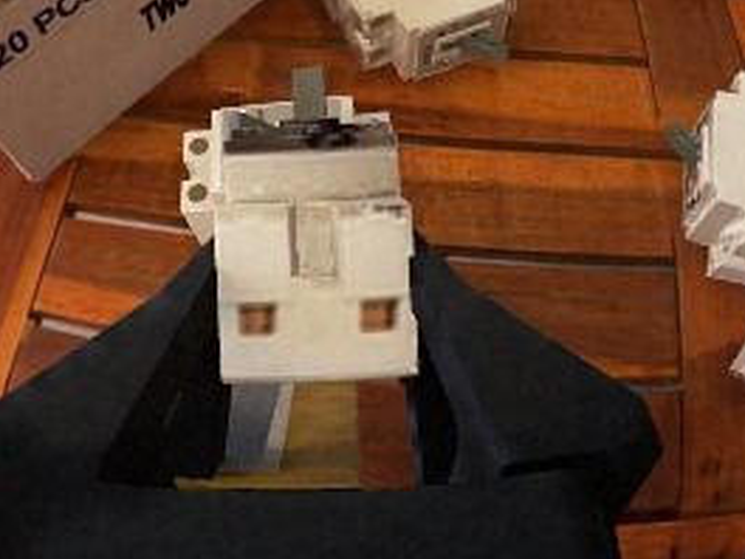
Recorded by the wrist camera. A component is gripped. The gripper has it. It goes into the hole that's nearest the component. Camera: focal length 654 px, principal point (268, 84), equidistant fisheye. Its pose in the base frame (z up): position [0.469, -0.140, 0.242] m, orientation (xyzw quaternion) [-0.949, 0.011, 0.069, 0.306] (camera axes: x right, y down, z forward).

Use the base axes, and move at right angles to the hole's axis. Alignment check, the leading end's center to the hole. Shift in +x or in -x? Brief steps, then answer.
Move right ≈ -28.5 mm, along [0.99, 0.06, -0.14]
Move away from the camera ≈ 10.6 mm, along [-0.15, 0.41, -0.90]
x: -28.5 × 0.99 + 10.6 × -0.15 = -29.8 mm
Final answer: -x
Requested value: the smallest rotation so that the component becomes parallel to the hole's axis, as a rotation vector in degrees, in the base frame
[-5, 0, 0]
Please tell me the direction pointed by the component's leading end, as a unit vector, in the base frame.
[0.01, -0.87, -0.49]
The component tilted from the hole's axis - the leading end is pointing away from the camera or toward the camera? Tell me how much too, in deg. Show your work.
If it were straight, the component would be seen about 80° from end-on
It's seen about 75° from end-on
Its rear end leans 80 - 75 = 5° toward the camera, so its leading end points away from the camera
Final answer: Away, 5 deg
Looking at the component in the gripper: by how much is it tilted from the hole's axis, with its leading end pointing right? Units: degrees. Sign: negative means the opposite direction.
1
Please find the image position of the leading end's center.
(322, 327)
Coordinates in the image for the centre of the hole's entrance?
(210, 401)
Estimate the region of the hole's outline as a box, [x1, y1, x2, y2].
[86, 365, 293, 456]
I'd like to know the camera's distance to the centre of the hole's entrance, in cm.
17.6 cm
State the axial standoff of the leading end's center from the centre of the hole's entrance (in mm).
20.8 mm
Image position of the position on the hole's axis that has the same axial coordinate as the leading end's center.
(207, 325)
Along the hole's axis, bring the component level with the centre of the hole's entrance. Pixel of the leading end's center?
(325, 408)
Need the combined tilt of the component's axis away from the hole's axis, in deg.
5 deg
